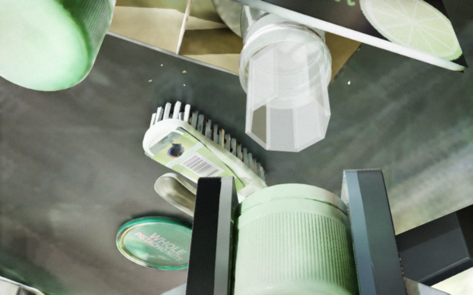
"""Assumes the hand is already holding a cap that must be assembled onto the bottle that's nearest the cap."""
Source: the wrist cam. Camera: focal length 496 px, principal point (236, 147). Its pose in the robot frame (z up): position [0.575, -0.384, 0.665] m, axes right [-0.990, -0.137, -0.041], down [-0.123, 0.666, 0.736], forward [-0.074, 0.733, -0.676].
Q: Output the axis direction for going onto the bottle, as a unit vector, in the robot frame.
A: [0.00, 0.00, -1.00]

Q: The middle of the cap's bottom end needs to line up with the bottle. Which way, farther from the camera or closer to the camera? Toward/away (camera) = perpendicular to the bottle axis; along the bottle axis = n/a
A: closer

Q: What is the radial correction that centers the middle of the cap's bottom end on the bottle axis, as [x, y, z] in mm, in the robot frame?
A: [1.3, -5.1, 0.0]

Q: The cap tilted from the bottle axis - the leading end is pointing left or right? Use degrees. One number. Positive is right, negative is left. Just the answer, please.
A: -0.4

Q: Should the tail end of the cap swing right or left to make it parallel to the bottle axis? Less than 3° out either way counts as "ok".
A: ok

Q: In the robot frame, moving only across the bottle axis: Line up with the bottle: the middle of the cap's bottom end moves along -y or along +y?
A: -y

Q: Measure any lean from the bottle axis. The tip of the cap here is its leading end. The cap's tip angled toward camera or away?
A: away

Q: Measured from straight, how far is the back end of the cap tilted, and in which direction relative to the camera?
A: 4.2°, toward the camera
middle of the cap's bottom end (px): (291, 222)
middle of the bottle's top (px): (286, 124)
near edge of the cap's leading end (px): (289, 182)
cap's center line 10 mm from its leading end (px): (293, 263)
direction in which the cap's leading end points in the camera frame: [0.04, -0.68, 0.73]
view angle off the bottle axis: 44.7°
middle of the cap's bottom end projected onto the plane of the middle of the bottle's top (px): (287, 139)
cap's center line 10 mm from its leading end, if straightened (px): (292, 265)
